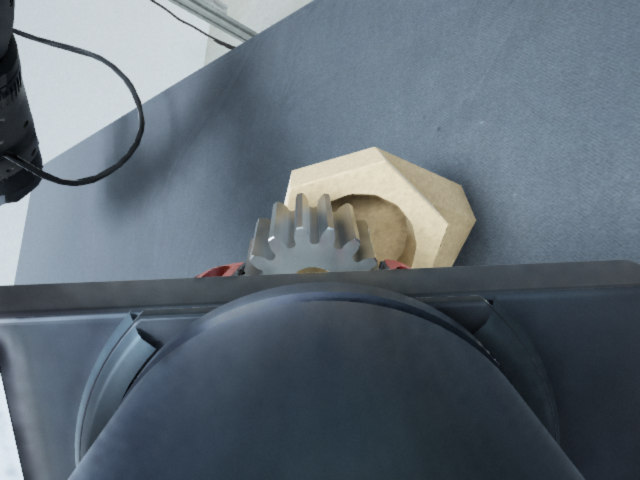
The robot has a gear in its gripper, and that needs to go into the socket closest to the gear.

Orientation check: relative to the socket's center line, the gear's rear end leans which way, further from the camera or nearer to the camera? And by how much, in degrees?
7° further

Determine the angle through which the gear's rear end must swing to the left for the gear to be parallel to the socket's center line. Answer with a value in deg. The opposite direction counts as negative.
-1

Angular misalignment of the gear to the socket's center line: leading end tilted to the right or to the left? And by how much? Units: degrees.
1° right

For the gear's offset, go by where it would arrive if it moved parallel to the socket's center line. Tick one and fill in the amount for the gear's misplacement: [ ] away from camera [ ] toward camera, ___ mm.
Toward camera, 7 mm

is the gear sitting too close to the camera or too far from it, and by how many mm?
too close to the camera, 7 mm

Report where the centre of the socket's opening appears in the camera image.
(358, 249)

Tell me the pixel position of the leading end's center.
(311, 247)

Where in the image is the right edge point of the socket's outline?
(416, 240)

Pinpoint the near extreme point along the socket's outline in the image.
(350, 194)

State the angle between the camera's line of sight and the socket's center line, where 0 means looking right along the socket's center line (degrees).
24

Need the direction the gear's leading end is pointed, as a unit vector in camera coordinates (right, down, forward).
[-0.03, -0.48, 0.88]

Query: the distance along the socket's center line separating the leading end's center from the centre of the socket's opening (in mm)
8

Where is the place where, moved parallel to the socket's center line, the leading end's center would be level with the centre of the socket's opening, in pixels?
(311, 239)
